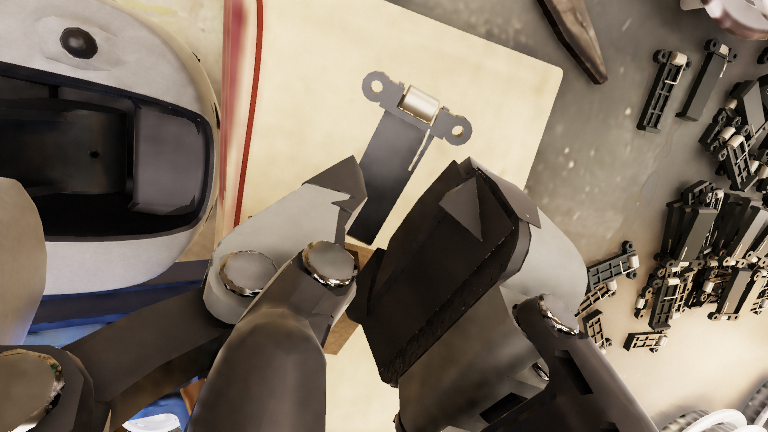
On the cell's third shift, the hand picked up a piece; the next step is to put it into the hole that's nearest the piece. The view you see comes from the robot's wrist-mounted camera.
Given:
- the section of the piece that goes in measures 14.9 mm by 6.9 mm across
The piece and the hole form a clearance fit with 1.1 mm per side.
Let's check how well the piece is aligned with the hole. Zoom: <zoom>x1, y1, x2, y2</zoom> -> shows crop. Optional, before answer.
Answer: <zoom>250, 70, 510, 330</zoom>
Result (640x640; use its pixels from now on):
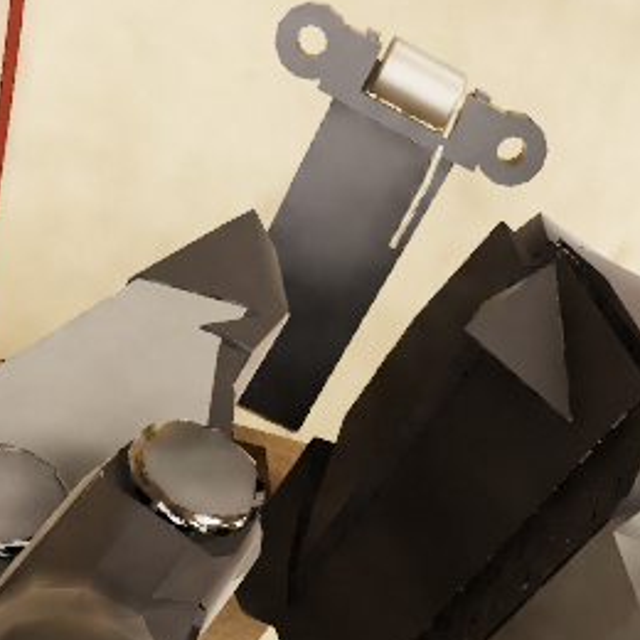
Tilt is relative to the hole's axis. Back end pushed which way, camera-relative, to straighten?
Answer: Toward the camera.
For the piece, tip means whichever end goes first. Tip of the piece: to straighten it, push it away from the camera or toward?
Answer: Away
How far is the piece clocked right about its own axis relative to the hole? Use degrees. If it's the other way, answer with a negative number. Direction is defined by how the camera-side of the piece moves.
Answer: -16
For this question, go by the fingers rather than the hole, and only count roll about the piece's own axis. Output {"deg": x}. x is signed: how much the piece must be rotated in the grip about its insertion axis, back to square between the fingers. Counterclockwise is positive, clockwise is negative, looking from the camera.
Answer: {"deg": 11}
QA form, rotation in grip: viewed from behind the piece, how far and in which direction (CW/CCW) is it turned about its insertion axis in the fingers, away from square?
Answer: 11° CW
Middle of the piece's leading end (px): (245, 403)
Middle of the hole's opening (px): (212, 455)
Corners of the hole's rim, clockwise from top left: (153, 416), (265, 447), (271, 493), (152, 463)
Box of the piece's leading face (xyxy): [187, 367, 298, 441]
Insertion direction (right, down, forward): [-0.46, 0.73, 0.50]
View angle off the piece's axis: 59°
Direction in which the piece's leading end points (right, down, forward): [-0.45, 0.78, 0.43]
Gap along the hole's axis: 10.2 mm
